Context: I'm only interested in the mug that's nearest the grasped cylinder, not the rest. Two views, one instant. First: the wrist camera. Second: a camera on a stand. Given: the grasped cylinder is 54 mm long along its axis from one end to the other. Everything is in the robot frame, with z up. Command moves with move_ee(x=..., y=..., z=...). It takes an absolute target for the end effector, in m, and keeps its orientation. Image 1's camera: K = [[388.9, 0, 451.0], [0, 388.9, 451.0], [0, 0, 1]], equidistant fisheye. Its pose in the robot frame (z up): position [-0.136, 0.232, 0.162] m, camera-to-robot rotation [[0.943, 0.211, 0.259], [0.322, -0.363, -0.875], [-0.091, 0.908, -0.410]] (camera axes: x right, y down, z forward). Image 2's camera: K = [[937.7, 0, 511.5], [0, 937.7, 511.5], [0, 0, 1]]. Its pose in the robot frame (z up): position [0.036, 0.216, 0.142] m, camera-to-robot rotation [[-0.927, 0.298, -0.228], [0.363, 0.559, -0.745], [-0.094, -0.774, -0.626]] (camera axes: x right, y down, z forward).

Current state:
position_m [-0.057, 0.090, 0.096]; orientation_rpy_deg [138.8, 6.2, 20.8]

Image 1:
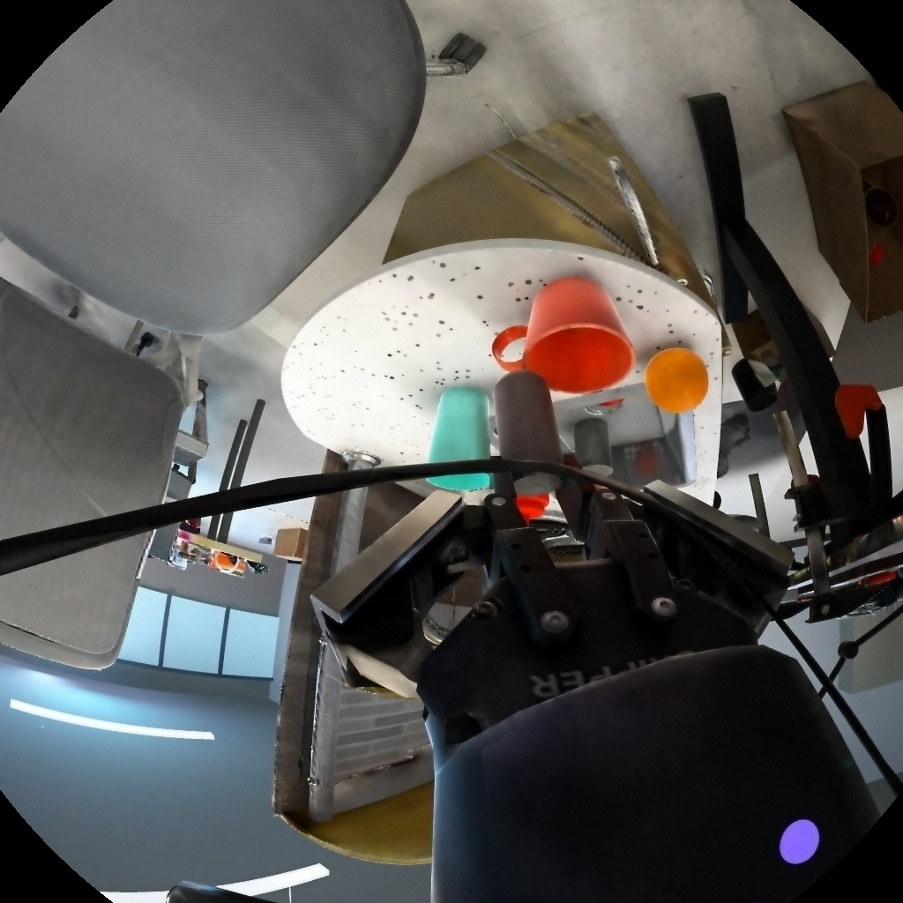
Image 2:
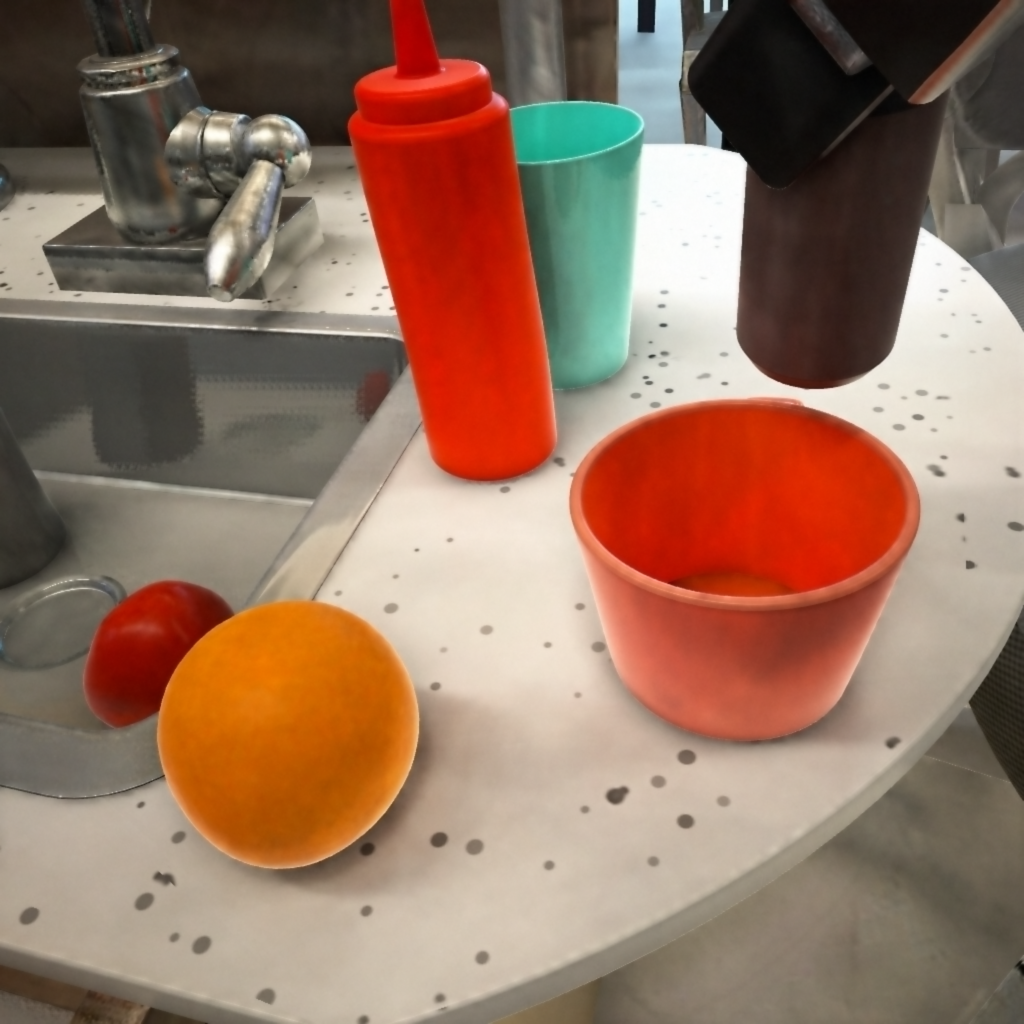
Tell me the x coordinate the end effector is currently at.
-0.057
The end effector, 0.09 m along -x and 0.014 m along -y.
move_ee(x=-0.147, y=0.076, z=0.096)
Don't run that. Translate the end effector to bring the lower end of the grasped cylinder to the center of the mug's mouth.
move_ee(x=-0.032, y=0.107, z=0.084)
